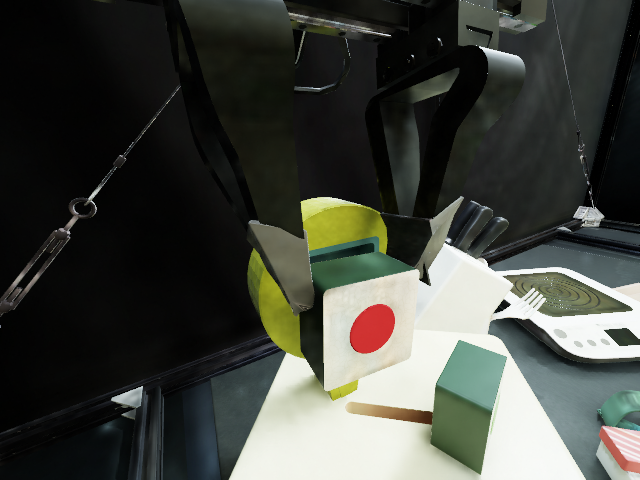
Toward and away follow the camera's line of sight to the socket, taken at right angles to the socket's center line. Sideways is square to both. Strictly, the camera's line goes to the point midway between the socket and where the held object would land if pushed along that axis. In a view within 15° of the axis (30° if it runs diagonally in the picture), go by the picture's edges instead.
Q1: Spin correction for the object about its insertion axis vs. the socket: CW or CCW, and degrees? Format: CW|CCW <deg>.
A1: CCW 3
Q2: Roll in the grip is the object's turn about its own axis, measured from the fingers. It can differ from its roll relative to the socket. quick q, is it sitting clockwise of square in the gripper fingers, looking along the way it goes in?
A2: yes
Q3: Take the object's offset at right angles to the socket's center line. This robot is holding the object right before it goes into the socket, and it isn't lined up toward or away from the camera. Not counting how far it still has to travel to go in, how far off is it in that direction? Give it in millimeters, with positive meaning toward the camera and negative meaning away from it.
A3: +13 mm
